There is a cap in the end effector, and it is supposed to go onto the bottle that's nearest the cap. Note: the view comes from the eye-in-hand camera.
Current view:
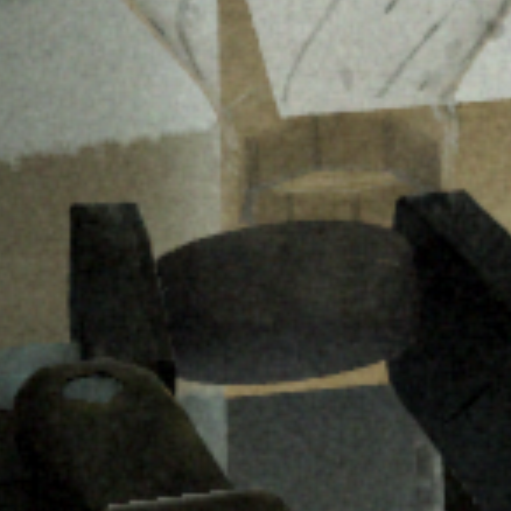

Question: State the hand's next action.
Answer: Tilt the cap's tail end 5 degrees left and 7 degrees closer to the camera, pivoting on its leading end. Move the cap 6.5 mm right and 5.5 mm farther from the camera. Then push it straight on.
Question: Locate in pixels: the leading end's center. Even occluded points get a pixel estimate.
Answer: [275, 262]
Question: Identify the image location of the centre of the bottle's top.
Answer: [338, 209]
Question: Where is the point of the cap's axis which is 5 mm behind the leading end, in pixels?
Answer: [281, 311]
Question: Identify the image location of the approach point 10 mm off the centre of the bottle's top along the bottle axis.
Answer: [343, 299]
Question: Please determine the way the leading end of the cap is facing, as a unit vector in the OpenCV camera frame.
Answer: [-0.08, -0.94, 0.33]
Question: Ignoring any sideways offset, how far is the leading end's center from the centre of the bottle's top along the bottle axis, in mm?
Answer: 8.2 mm
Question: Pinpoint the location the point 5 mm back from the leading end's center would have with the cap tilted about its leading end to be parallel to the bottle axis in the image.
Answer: [277, 310]
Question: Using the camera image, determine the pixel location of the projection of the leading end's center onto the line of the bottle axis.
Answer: [342, 282]
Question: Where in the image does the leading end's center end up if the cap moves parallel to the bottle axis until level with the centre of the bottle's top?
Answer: [272, 188]
